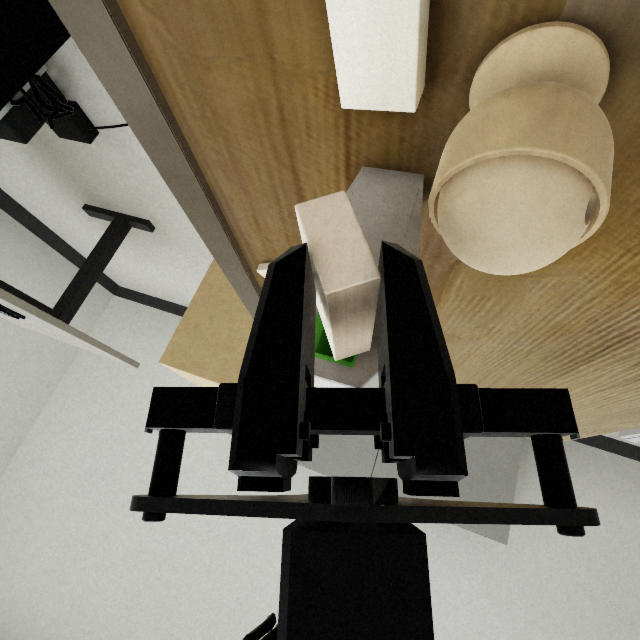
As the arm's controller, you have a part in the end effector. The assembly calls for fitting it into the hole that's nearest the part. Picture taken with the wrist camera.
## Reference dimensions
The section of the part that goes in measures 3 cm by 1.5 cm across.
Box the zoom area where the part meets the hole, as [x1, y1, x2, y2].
[210, 150, 440, 380]
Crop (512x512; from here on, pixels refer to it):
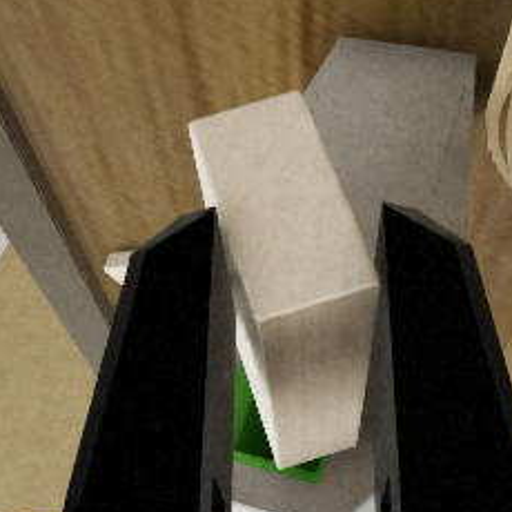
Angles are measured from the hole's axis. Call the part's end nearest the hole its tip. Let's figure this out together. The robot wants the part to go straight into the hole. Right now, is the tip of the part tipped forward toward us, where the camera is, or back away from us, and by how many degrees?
Back away from us, 3 degrees.
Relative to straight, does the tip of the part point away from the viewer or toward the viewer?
away
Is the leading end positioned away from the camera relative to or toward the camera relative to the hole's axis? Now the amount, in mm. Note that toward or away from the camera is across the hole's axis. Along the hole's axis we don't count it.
2.8 mm toward
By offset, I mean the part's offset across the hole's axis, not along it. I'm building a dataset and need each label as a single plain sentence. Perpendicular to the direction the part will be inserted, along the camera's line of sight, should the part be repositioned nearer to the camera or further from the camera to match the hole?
It should be repositioned further from the camera.
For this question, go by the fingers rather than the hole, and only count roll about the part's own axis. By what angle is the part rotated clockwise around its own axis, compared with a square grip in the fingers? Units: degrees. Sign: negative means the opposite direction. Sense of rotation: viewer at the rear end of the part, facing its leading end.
-18
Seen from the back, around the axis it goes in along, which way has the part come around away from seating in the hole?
Counterclockwise
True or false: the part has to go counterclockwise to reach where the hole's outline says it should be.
False.
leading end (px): [292, 385]
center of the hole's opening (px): [293, 376]
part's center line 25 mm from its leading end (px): [288, 326]
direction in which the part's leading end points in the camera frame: [0.08, 0.38, 0.92]
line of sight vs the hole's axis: 25°
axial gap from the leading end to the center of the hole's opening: 2.6 mm
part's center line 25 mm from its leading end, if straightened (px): [278, 321]
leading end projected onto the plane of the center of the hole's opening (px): [293, 390]
